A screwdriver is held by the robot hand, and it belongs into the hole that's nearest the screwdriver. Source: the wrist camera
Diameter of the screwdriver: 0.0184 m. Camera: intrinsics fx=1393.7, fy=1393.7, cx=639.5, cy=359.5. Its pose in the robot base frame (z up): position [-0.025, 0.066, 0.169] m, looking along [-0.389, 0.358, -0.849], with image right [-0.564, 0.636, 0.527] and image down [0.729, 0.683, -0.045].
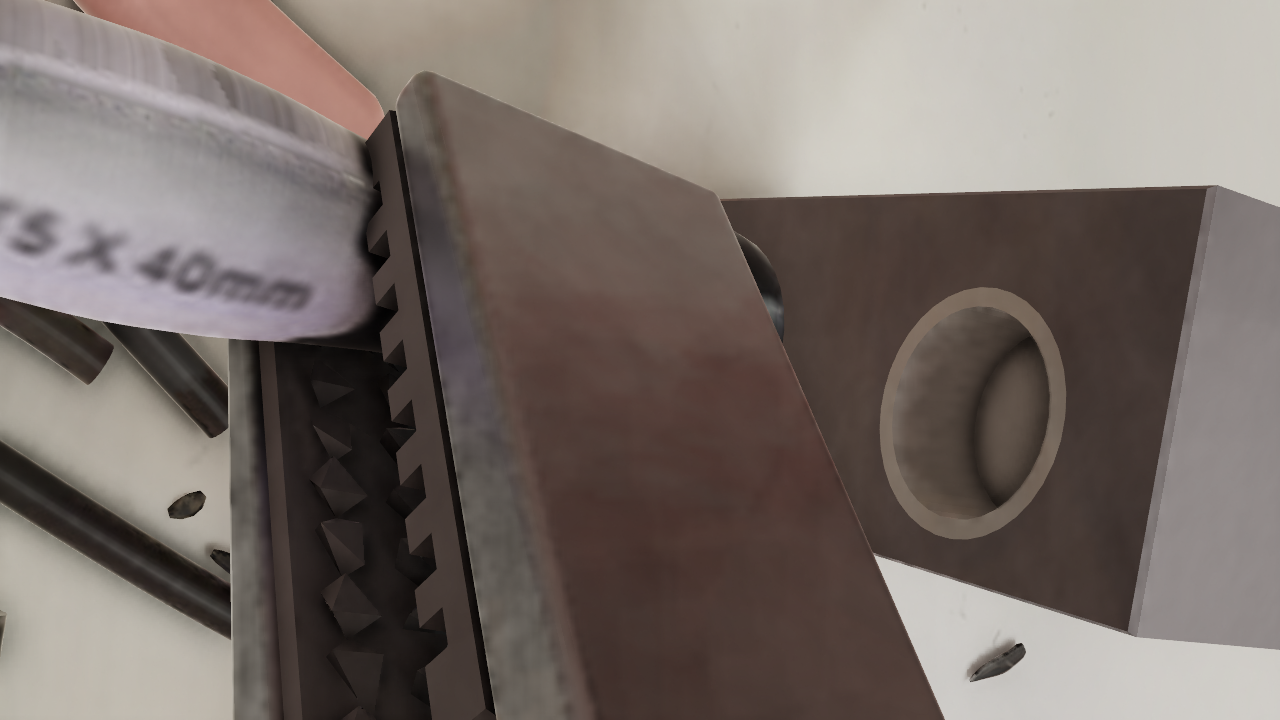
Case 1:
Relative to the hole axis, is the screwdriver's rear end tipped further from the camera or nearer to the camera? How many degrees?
8° nearer
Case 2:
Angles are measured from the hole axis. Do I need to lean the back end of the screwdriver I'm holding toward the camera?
No.
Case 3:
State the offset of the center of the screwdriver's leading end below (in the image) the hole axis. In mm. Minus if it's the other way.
-1
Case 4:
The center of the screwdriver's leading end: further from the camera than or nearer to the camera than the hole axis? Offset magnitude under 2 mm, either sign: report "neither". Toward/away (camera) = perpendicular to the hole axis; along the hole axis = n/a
nearer
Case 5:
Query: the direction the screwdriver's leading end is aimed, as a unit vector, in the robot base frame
[-0.52, 0.84, -0.14]
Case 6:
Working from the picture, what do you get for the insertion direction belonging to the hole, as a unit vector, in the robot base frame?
[-0.56, 0.83, 0.00]
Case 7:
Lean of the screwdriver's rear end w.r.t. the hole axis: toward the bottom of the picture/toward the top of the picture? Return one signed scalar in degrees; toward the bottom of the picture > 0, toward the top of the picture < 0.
-3
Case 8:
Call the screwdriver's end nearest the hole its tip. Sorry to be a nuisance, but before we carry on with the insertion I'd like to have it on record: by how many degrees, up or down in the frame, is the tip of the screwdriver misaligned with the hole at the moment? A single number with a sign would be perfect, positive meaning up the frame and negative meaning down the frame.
-3°
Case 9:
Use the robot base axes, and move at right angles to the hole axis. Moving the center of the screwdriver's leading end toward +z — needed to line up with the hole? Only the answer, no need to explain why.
no
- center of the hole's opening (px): (965, 412)
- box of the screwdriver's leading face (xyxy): [632, 236, 797, 468]
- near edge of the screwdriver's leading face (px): (792, 368)
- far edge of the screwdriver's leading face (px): (637, 336)
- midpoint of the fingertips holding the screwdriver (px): (473, 268)
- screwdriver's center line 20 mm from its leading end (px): (493, 289)
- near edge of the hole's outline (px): (1046, 428)
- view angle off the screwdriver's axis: 49°
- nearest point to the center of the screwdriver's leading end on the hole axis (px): (678, 356)
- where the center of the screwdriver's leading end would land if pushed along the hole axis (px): (1001, 409)
